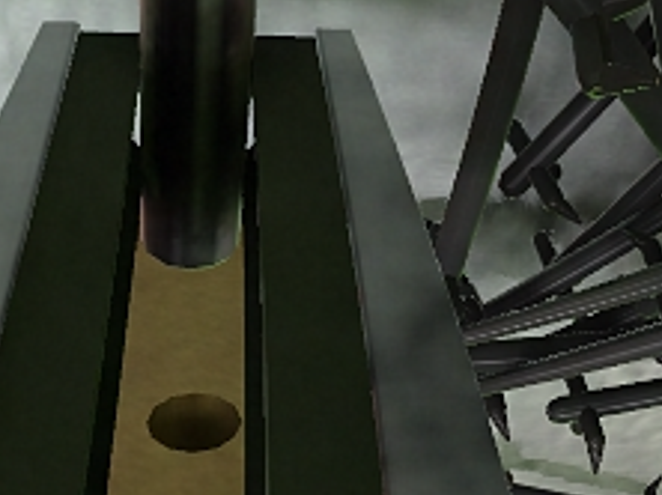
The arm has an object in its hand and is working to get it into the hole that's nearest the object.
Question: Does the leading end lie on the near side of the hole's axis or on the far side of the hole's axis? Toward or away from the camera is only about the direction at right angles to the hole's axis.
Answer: far side
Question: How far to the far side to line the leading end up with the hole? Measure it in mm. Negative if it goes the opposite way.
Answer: -3.7
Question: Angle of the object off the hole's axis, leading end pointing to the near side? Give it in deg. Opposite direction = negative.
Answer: 0
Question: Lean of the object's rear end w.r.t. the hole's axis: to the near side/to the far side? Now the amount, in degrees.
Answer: 0°
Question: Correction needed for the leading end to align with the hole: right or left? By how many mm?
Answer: 0.6 mm left
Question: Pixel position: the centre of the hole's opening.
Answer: [194, 422]
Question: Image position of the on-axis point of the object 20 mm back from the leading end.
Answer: [194, 126]
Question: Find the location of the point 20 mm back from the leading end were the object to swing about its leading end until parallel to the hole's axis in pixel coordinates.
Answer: [182, 126]
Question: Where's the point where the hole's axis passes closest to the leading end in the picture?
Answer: [186, 269]
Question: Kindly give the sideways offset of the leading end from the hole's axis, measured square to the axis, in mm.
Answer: 3.7
